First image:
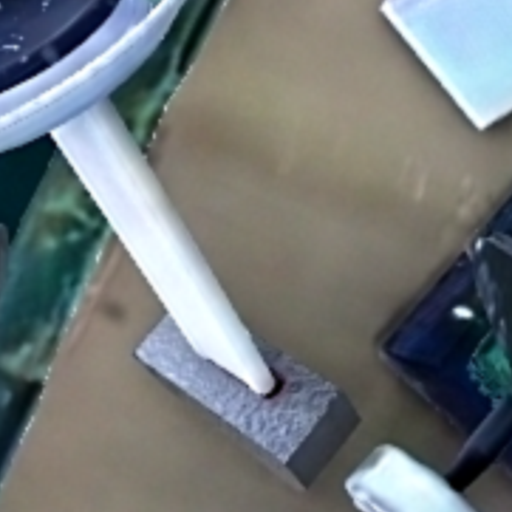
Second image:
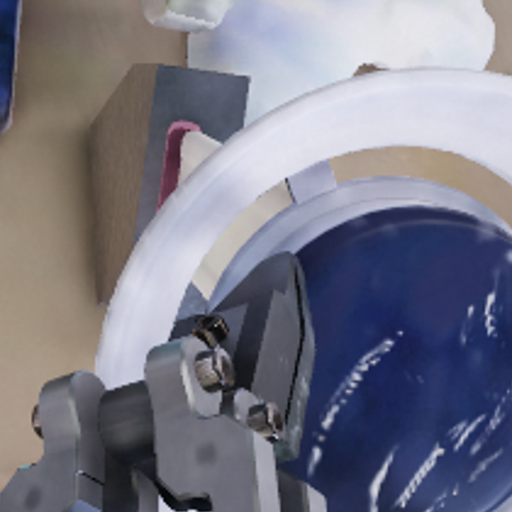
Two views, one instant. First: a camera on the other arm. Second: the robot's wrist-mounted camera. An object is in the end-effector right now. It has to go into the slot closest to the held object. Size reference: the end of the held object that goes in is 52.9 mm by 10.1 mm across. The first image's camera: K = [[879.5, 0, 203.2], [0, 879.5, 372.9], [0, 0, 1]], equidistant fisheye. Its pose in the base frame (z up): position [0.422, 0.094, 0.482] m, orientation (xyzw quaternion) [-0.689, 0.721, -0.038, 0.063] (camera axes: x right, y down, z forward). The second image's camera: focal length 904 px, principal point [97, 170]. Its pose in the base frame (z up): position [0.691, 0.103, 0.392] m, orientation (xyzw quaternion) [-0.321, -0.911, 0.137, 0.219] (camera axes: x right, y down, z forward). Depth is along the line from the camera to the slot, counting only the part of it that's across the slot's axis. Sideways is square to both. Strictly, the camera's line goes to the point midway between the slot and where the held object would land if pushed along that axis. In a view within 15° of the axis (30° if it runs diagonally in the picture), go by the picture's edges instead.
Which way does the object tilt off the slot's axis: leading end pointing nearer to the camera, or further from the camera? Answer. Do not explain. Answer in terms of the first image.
Nearer
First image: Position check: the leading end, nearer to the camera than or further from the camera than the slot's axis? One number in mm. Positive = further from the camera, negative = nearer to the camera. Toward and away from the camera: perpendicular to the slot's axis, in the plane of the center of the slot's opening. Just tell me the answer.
-1.7
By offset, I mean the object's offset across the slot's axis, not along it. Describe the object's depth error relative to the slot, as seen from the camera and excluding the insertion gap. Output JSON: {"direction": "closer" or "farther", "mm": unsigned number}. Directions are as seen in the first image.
{"direction": "closer", "mm": 1.7}
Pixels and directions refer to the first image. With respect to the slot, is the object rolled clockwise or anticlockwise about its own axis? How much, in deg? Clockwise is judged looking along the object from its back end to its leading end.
0 degrees
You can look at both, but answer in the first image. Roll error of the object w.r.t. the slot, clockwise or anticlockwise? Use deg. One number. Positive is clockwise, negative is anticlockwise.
0
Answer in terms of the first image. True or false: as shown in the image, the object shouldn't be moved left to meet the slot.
True
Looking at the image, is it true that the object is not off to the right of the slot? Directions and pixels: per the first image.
Yes
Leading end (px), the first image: [234, 365]
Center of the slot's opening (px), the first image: [238, 363]
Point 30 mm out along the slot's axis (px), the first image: [213, 332]
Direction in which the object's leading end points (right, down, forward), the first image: [0.38, 0.57, 0.73]
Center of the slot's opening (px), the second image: [176, 193]
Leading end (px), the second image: [185, 192]
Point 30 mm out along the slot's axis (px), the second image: [201, 204]
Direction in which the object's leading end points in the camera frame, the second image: [-0.14, -0.18, 0.97]
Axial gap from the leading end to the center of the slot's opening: 3.4 mm
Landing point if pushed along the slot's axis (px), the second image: [182, 191]
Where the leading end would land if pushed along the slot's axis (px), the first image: [236, 368]
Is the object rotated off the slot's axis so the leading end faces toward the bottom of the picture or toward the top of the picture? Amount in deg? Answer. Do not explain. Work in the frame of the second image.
6 degrees up
